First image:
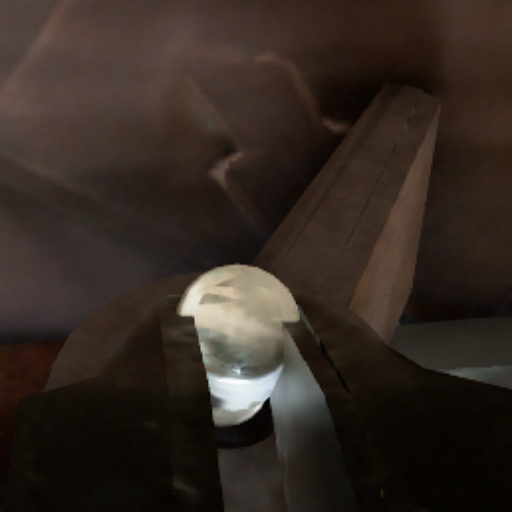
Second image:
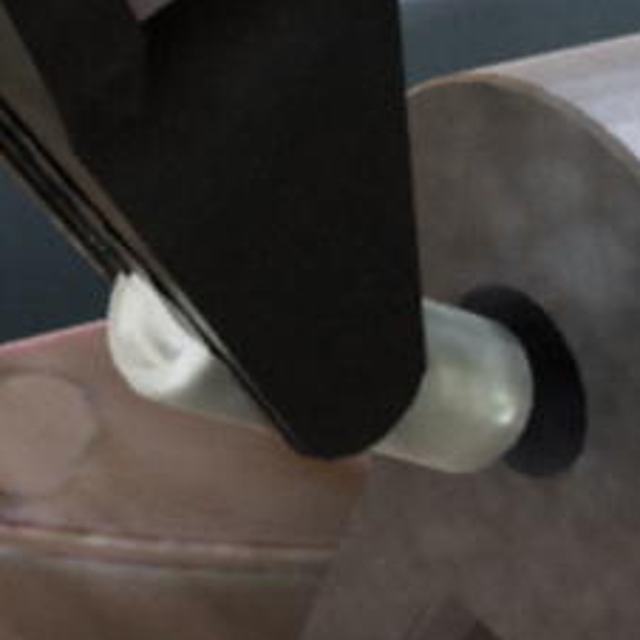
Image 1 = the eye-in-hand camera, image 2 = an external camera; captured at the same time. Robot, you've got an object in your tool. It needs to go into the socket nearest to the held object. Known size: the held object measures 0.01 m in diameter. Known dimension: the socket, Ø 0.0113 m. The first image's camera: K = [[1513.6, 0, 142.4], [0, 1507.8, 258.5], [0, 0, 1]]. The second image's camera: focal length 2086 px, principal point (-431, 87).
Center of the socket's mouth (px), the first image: (226, 401)
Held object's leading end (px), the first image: (221, 381)
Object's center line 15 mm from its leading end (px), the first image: (232, 343)
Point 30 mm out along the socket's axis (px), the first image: (235, 167)
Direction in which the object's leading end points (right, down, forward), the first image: [-0.01, 0.29, 0.96]
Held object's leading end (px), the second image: (479, 398)
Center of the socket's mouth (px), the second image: (515, 381)
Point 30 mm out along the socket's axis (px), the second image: (41, 504)
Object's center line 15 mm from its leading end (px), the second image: (270, 336)
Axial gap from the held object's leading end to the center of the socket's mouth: 2.9 mm
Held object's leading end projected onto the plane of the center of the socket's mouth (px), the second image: (522, 386)
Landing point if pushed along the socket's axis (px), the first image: (220, 401)
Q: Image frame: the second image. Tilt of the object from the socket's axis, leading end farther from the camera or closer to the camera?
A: Farther
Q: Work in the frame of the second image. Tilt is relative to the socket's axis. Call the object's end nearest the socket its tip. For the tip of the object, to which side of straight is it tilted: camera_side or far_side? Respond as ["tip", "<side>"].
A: ["tip", "far_side"]
